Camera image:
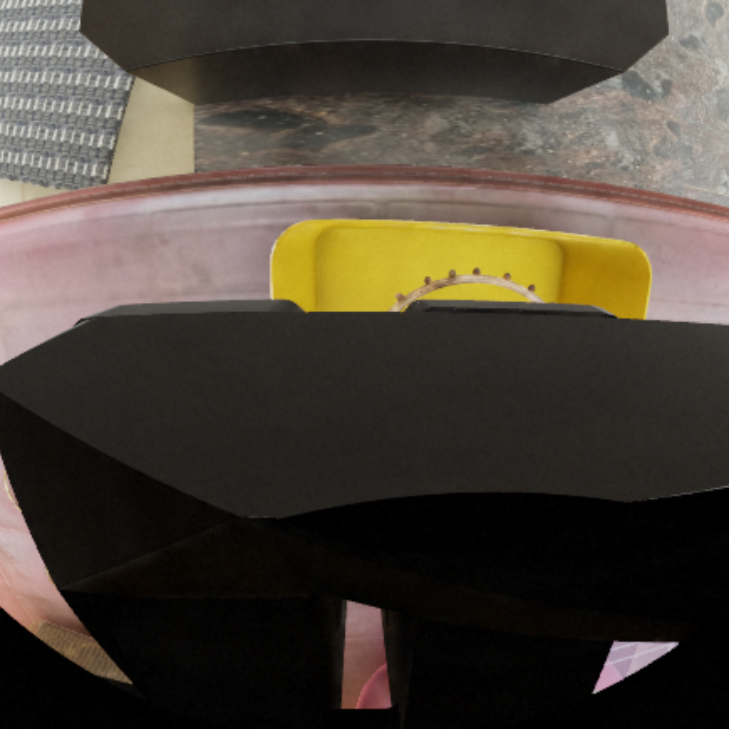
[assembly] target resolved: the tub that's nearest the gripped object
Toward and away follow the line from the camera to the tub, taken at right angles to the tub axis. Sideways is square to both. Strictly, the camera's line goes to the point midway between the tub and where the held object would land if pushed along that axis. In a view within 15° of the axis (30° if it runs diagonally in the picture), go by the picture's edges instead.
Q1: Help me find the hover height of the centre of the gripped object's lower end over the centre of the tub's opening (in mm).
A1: 32.6 mm
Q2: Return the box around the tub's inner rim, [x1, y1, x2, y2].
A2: [274, 223, 654, 460]
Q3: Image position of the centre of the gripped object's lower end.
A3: (467, 383)
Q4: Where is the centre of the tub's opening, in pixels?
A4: (473, 355)
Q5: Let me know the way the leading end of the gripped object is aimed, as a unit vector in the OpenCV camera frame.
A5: [-0.07, -0.38, 0.92]
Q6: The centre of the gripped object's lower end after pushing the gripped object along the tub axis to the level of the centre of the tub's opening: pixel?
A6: (445, 342)
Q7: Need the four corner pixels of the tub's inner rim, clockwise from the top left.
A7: (274, 223), (654, 249), (611, 454), (285, 460)
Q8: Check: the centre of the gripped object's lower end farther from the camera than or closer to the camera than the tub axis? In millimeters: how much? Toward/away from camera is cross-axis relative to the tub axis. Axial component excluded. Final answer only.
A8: closer, 8.7 mm
